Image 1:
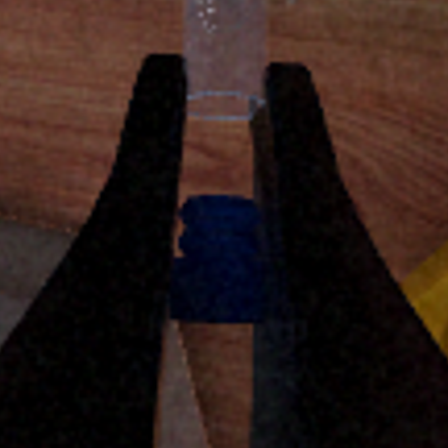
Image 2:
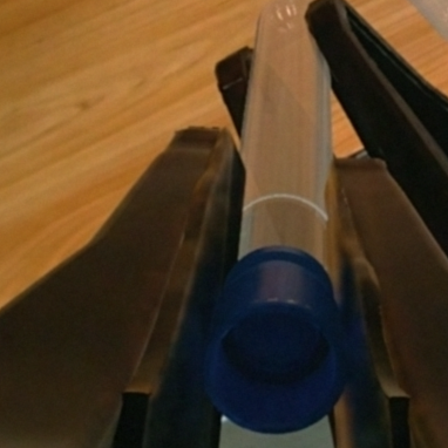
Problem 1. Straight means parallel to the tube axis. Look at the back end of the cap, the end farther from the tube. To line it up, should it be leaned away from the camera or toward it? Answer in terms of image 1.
Toward it

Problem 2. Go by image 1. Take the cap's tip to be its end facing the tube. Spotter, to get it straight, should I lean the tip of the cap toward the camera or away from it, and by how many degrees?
Away from the camera, 6.0°

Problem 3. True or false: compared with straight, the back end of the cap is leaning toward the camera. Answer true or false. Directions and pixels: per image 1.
false

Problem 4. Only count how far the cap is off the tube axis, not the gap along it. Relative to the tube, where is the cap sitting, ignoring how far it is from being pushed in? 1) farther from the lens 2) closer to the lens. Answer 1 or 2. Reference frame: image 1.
1
